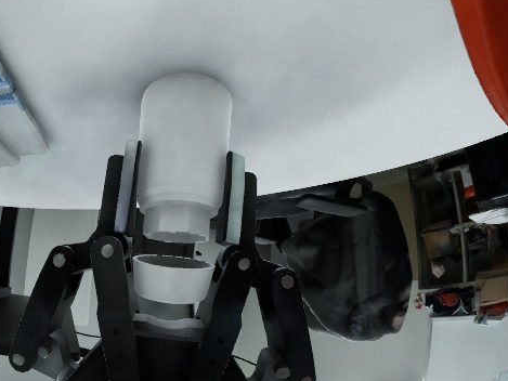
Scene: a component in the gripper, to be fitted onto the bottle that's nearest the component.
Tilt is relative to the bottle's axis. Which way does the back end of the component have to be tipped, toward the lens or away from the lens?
Toward the lens

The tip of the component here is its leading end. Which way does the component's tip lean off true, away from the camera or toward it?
Toward

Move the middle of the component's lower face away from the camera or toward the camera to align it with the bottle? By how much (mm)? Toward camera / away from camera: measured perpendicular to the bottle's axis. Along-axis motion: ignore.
Unclear from this view: somewhere between 8.0 mm toward and 4.0 mm away. I'd look again from closer, or from another side.
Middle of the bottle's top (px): x=176, y=237
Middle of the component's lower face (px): x=173, y=261
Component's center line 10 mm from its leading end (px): x=171, y=285

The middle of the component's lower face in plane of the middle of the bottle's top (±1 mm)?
No
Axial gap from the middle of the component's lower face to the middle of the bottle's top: 10.0 mm
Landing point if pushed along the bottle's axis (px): x=175, y=236
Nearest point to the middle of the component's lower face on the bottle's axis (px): x=175, y=261
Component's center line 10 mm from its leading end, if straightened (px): x=172, y=286
